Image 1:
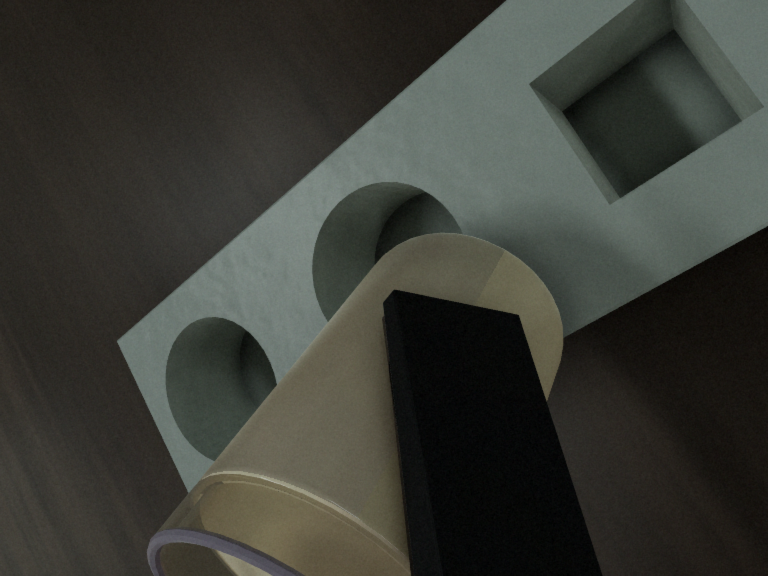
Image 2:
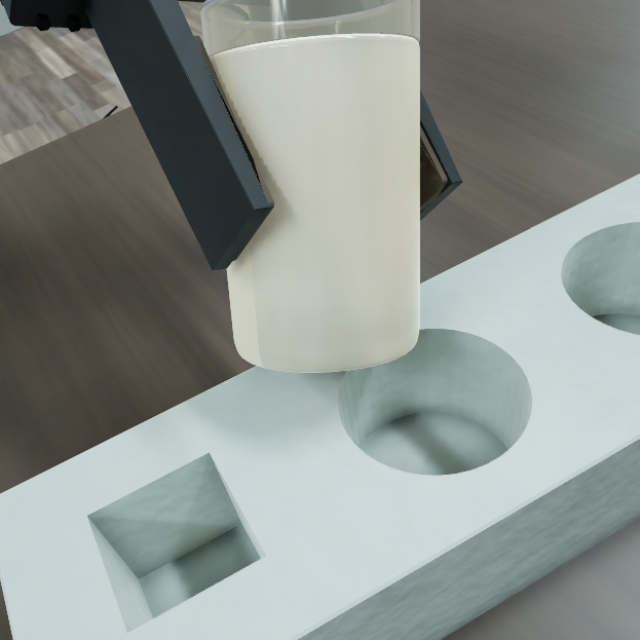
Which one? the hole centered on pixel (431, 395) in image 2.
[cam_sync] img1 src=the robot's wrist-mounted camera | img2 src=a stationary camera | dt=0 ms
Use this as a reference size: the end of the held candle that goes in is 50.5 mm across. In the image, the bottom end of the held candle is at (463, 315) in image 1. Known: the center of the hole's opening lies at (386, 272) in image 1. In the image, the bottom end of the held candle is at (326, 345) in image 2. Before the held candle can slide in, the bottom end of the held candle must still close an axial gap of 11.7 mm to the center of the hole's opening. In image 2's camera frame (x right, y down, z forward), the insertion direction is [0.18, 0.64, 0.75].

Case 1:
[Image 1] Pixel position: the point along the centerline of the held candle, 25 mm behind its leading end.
(425, 383)

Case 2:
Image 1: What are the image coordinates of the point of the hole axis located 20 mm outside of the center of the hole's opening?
(350, 277)

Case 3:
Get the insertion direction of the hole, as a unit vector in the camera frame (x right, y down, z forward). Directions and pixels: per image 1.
[0.47, -0.09, 0.88]

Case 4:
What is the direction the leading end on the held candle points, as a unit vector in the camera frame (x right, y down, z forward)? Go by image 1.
[0.43, -0.57, 0.70]

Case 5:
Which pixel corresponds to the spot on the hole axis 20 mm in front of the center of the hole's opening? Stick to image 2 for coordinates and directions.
(431, 344)

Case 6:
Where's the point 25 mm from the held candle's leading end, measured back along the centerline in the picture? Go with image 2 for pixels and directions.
(321, 254)

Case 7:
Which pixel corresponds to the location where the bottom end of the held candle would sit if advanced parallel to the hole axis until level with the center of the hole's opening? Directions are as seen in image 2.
(331, 373)

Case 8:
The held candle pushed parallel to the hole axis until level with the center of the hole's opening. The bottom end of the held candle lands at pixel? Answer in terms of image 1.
(479, 310)

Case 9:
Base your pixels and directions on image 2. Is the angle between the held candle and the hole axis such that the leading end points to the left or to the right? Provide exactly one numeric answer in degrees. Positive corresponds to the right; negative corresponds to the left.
-4

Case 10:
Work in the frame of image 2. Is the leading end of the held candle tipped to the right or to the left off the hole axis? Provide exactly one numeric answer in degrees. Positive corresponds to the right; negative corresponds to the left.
-4

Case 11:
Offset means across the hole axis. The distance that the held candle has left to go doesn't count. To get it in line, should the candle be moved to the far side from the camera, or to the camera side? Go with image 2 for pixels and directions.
To the camera side, 11.9 mm.

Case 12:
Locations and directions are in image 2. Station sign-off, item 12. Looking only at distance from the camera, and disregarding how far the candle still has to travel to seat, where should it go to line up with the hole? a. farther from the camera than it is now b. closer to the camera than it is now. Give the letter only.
b

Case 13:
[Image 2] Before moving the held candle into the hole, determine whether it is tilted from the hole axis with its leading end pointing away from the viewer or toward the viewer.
toward

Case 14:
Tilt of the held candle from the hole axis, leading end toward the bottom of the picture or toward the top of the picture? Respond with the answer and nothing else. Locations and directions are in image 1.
up

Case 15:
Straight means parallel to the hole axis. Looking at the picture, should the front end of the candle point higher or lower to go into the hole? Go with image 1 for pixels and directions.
lower
